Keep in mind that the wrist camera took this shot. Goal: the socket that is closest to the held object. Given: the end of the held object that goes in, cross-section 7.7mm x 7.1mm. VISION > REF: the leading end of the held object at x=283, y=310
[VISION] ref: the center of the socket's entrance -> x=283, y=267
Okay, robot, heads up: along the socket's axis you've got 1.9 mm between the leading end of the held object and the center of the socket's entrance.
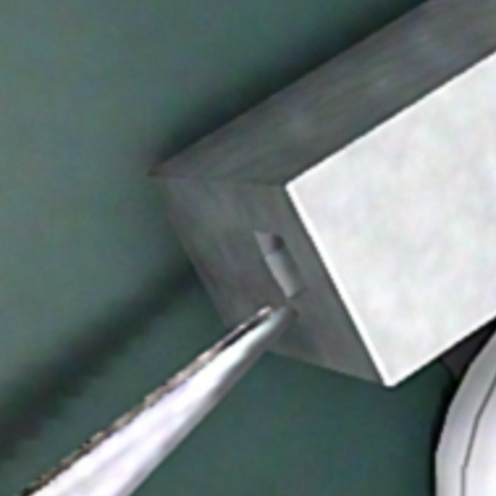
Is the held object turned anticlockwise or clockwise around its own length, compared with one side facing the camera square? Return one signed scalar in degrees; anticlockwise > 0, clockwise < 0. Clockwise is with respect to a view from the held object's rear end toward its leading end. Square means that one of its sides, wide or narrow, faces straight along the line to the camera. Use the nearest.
-11.9
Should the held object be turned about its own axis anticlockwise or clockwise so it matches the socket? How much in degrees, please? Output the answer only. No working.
Clockwise, 9.6°
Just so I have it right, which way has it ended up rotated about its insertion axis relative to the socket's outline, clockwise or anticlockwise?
Anticlockwise
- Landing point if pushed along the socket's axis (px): x=296, y=301
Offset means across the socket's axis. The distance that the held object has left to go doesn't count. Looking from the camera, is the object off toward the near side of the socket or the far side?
Far side
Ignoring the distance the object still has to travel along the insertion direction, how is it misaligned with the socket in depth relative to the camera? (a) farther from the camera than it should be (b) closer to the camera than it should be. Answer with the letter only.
a
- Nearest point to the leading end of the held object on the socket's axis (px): x=269, y=276
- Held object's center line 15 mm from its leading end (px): x=184, y=398
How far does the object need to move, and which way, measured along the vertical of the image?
3.9 mm toward the top
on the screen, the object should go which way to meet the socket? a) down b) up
b
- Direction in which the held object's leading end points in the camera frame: [0.74, -0.63, 0.24]
